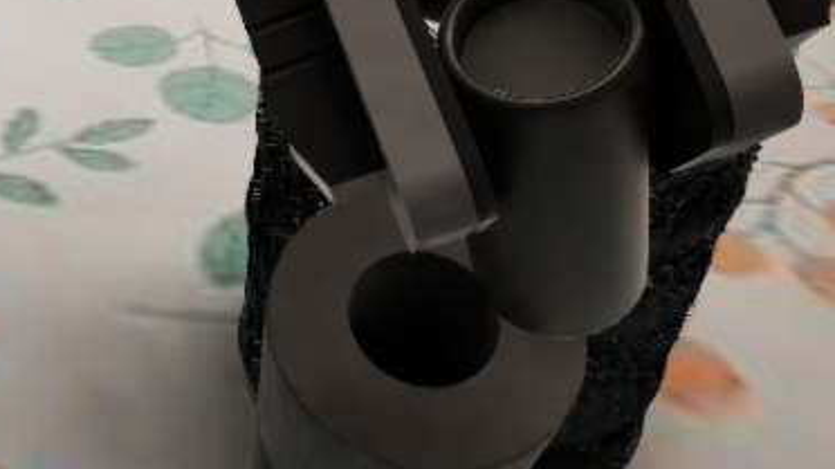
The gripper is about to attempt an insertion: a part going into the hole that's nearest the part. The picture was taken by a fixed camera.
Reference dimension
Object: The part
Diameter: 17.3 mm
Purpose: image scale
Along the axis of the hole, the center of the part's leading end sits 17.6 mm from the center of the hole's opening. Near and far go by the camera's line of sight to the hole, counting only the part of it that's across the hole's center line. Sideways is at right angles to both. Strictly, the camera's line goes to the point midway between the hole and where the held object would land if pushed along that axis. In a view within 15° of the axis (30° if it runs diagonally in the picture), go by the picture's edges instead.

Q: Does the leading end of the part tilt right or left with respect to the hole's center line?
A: Right

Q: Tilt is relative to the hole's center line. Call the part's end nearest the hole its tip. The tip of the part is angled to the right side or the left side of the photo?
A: It is angled to the right side.
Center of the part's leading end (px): (557, 264)
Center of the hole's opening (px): (423, 316)
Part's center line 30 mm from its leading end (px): (543, 99)
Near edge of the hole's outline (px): (394, 378)
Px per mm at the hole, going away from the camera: 7.3
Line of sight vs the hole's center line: 27°
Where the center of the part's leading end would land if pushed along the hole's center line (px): (520, 333)
